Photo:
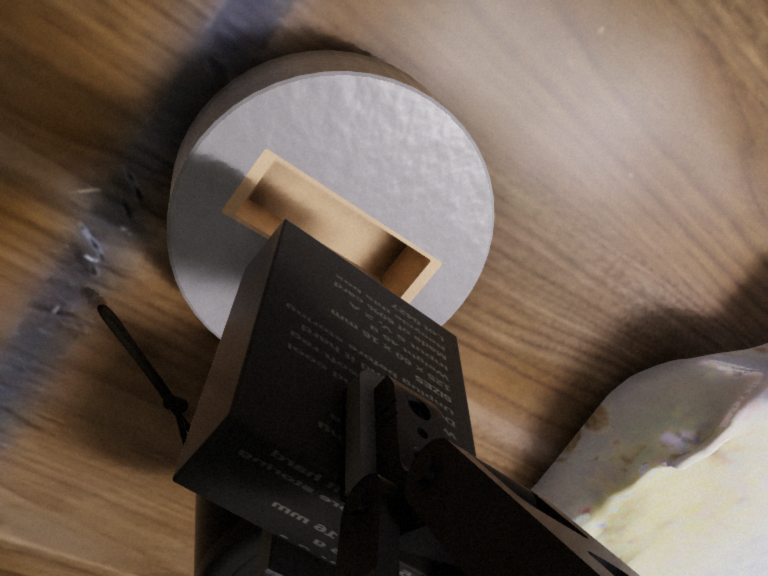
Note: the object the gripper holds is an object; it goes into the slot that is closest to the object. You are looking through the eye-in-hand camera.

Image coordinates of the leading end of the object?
x=354, y=303

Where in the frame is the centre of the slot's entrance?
x=338, y=238

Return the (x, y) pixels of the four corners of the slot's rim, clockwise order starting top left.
x=274, y=159, x=431, y=260, x=392, y=307, x=235, y=215

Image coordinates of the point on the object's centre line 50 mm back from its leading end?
x=347, y=401

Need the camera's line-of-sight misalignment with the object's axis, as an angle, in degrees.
31 degrees

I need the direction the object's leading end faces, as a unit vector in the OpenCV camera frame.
[0.00, -0.50, 0.87]

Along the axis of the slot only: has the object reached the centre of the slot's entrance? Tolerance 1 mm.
No

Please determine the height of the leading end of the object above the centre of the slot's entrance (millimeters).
36.2 mm

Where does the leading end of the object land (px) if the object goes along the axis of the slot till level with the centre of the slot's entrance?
x=337, y=253

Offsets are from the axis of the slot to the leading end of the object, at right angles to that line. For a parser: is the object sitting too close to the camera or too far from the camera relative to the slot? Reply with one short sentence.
It is too far from the camera.

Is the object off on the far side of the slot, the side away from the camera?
Yes

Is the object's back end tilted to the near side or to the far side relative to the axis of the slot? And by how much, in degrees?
Near side, 3 degrees

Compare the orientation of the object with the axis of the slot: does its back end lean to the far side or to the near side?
Near side

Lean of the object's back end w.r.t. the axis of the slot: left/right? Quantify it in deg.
Left, 11 degrees
